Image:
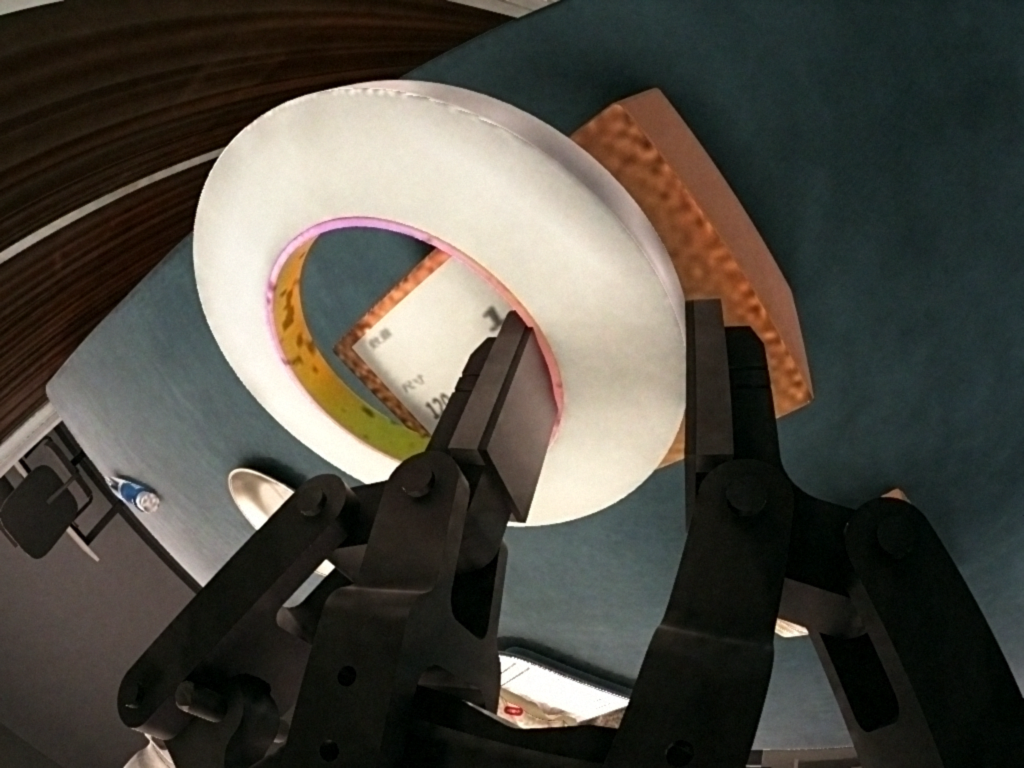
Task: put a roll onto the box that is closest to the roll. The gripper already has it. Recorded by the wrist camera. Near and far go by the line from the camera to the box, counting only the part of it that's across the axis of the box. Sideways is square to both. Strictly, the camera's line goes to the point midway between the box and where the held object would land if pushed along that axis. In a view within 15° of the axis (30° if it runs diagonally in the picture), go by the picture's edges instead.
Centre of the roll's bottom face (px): [427, 346]
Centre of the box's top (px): [543, 374]
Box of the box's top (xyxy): [329, 89, 820, 525]
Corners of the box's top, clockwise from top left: [329, 351], [609, 89], [820, 406], [505, 525]
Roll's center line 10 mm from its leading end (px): [411, 374]
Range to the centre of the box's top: 12.7 cm
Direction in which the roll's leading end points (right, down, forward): [0.26, -0.69, 0.68]
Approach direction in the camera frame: [0.33, -0.58, 0.75]
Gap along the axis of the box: 11.8 mm
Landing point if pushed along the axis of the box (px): [448, 322]
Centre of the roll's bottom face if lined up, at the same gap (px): [529, 401]
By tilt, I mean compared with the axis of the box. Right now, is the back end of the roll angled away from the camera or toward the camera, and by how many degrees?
Away from the camera, 4.3 degrees
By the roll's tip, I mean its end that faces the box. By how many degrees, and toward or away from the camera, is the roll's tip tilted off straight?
4.3 degrees, toward the camera.
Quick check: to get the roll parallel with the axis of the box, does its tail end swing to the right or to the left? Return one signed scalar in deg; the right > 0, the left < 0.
-7.2
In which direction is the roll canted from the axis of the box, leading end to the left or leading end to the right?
Left
